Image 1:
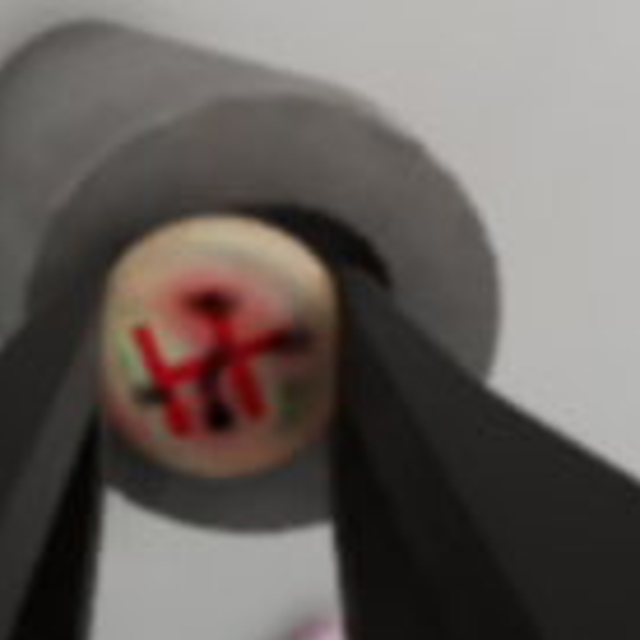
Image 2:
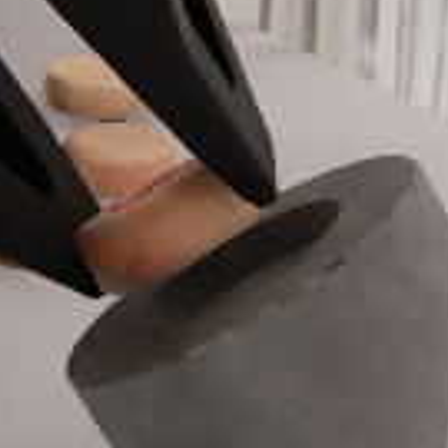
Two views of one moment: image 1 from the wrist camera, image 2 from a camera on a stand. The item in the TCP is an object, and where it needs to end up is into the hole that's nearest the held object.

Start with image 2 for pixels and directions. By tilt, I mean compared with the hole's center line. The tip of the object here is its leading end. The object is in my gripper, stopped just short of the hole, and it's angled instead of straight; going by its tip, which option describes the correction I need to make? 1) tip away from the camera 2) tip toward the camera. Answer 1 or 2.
1
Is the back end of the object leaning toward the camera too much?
No
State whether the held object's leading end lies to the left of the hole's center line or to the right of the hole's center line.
left
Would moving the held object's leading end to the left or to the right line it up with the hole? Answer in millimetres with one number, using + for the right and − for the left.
5
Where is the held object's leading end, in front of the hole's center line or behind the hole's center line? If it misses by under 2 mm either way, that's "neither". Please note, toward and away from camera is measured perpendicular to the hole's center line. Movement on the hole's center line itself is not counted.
behind
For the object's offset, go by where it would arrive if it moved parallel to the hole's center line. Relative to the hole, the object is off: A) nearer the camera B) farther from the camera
B
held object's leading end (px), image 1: (218, 332)
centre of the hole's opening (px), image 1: (264, 333)
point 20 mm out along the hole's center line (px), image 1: (280, 414)
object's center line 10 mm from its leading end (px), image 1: (219, 361)
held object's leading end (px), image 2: (193, 250)
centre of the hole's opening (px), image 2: (240, 262)
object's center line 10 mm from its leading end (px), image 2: (155, 186)
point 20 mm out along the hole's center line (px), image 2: (163, 135)
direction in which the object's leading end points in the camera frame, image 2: [0.50, 0.86, 0.12]
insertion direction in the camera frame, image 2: [0.49, 0.84, 0.22]
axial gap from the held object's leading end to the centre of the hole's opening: 4 mm
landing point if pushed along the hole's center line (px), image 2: (208, 274)
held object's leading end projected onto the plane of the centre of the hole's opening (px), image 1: (216, 318)
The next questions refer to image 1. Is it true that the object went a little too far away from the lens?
No
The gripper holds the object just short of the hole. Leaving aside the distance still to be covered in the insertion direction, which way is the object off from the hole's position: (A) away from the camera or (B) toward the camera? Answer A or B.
B
